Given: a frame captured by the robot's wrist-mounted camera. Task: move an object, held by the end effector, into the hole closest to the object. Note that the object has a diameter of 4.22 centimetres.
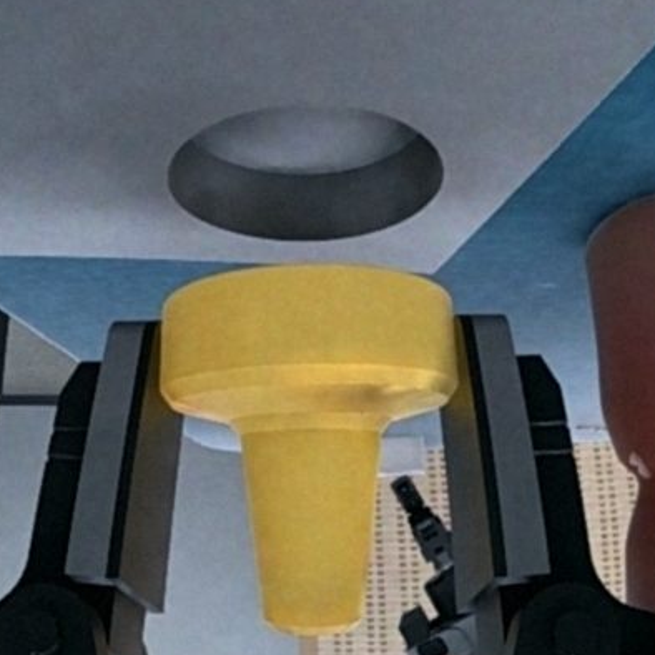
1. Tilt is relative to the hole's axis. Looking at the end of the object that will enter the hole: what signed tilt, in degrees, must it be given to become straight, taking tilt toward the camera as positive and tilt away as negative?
-3°
